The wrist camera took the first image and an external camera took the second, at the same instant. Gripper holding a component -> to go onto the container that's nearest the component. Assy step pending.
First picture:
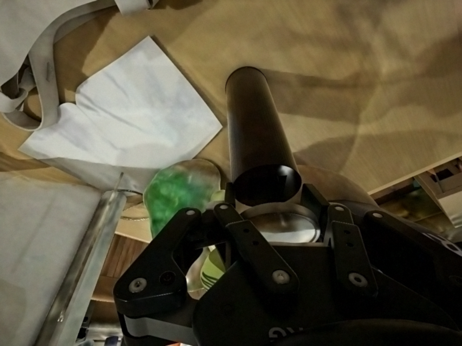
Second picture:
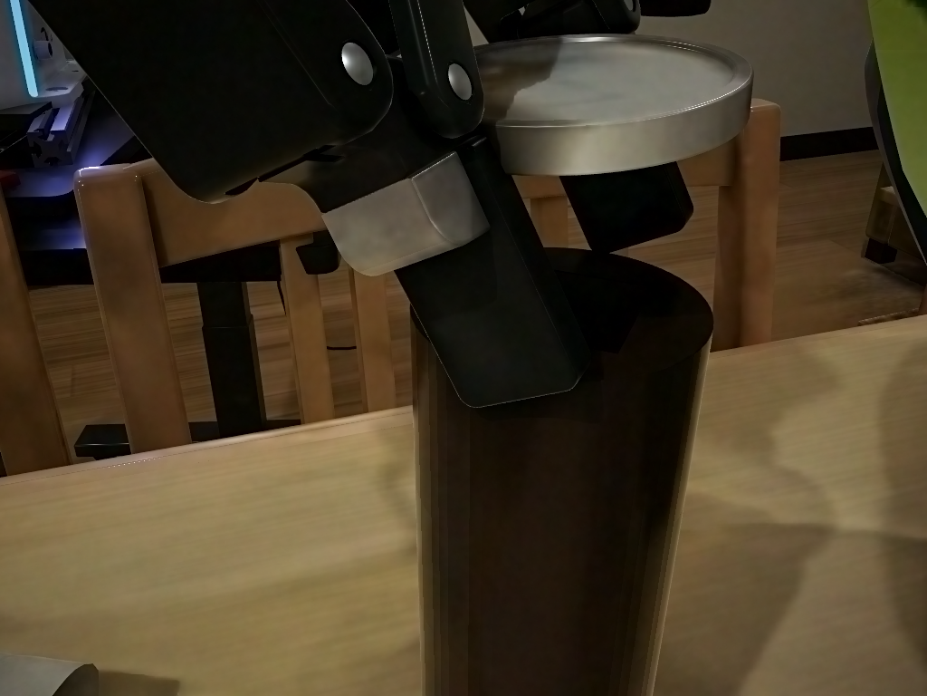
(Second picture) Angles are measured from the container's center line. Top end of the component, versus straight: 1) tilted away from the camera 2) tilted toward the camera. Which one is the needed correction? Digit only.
1
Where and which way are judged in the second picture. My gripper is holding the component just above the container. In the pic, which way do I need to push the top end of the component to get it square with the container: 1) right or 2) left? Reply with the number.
1
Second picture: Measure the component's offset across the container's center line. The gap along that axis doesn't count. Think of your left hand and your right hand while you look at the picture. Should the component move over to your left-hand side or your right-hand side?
It should move over to the right-hand side.
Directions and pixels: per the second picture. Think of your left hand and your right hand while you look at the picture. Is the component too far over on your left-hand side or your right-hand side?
It's too far over on the left-hand side.
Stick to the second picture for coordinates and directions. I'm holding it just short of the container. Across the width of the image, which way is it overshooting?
To the left.
